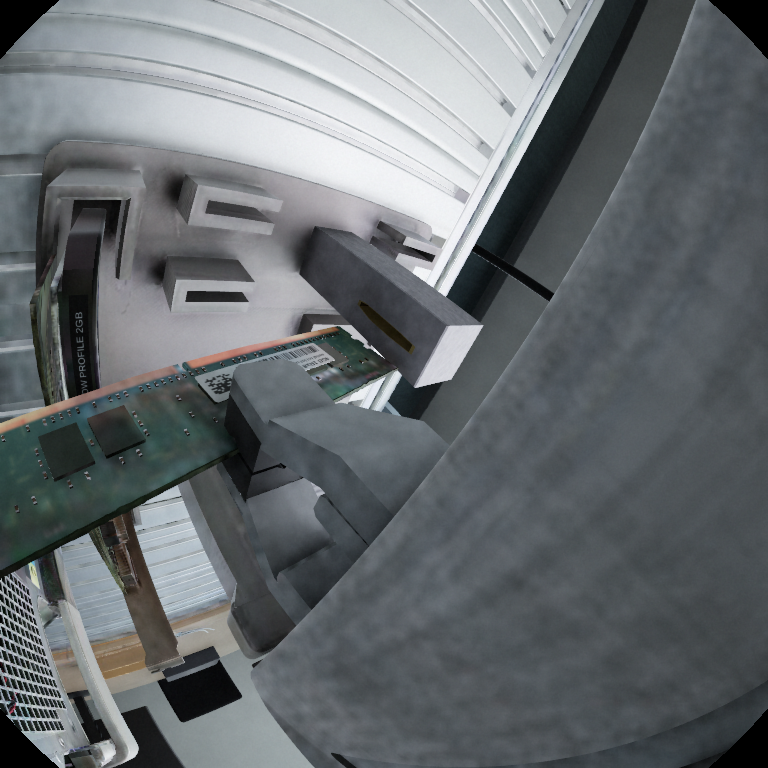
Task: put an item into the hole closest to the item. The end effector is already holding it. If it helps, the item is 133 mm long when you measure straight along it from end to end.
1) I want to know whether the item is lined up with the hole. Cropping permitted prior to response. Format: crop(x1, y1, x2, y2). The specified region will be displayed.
crop(40, 180, 450, 590)
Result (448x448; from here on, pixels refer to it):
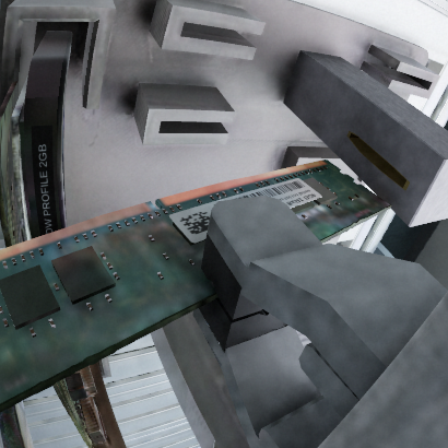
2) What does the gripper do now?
Tilt the item's back end 6° up in the image and 16° away from the camera, pivoting on its leading end. Move the item 8.4 mm up in the image and 4.7 mm toward the camera. Then guide it straight in.
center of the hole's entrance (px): [375, 158]
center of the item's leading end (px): [357, 182]
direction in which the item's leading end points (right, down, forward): [0.48, -0.26, 0.84]
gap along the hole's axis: 5.5 mm
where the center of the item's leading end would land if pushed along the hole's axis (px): [368, 181]
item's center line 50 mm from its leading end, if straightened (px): [227, 196]
